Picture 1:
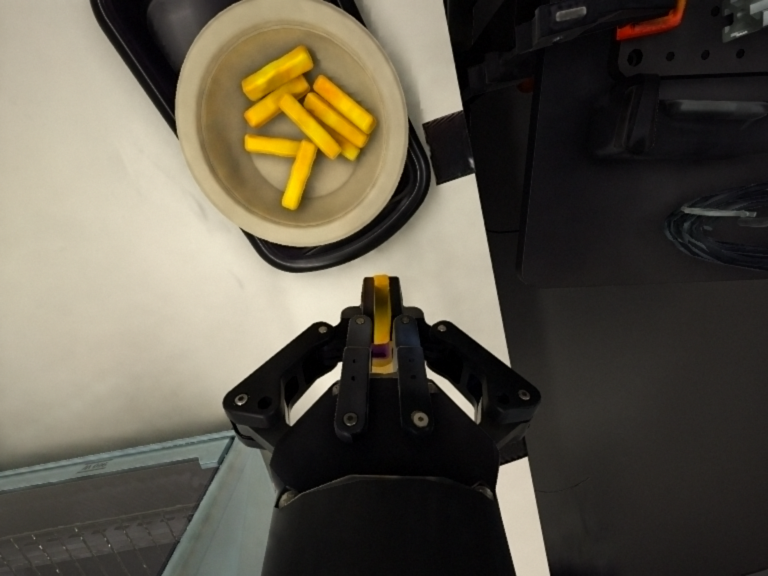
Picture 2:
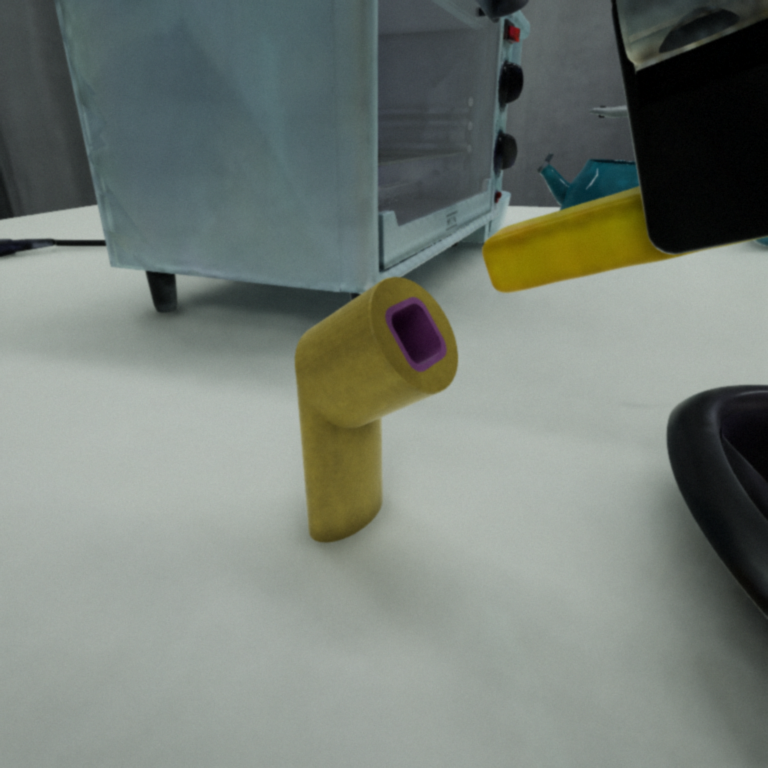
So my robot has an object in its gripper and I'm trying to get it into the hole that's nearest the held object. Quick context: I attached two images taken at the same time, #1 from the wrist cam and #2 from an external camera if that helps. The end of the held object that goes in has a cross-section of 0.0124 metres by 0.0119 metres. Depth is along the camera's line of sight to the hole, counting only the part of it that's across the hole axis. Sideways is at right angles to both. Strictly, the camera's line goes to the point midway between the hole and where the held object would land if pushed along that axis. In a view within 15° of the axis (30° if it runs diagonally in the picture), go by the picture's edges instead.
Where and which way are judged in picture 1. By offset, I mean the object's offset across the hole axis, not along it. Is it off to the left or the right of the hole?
right
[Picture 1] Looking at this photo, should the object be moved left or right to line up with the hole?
It should be moved left.
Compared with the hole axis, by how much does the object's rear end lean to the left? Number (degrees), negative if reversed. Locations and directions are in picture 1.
1
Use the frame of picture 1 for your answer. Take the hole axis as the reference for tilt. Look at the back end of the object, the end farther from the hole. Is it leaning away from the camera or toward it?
Away
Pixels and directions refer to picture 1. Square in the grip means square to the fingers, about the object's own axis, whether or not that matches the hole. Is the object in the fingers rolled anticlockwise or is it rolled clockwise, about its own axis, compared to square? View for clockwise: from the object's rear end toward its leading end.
anticlockwise
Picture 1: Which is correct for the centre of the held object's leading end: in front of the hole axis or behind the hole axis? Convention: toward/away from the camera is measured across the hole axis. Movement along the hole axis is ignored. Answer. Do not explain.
in front
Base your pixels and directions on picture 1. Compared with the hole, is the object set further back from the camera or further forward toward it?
Further forward
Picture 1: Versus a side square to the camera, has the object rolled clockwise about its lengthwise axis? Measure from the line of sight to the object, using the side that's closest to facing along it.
no
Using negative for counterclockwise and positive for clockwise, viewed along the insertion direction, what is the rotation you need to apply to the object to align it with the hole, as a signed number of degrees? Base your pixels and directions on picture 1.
+7°
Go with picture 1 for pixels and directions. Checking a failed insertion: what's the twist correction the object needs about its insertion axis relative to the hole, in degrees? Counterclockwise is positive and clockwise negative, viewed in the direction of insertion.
-7°
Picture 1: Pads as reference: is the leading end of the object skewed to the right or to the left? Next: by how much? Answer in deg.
0°
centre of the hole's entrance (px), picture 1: [378, 349]
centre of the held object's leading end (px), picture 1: [379, 339]
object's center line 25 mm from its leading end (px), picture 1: [380, 313]
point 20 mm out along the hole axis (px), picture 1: [378, 336]
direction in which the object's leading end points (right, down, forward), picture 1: [-0.03, 0.79, 0.61]
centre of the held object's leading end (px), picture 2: [493, 263]
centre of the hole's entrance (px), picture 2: [417, 333]
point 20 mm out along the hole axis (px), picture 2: [484, 296]
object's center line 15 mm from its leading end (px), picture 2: [565, 244]
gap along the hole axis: 25.7 mm
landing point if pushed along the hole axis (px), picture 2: [406, 314]
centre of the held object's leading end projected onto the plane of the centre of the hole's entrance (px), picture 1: [379, 355]
